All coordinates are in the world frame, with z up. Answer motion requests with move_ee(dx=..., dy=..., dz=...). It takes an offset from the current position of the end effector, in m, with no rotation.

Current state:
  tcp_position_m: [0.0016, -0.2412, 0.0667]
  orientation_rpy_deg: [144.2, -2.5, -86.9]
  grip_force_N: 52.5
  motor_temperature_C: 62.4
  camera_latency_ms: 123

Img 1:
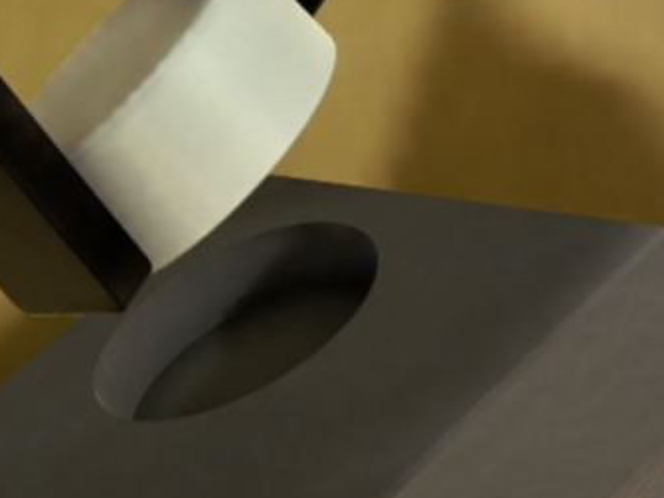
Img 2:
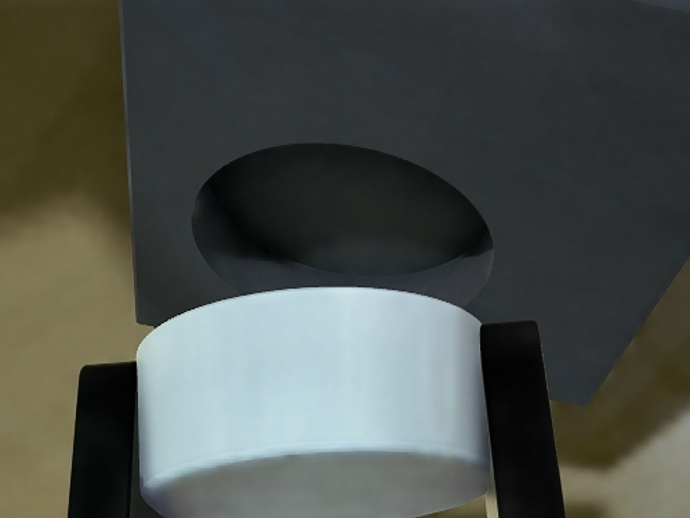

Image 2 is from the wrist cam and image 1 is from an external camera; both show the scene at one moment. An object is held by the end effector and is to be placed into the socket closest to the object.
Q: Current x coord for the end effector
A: 0.0016
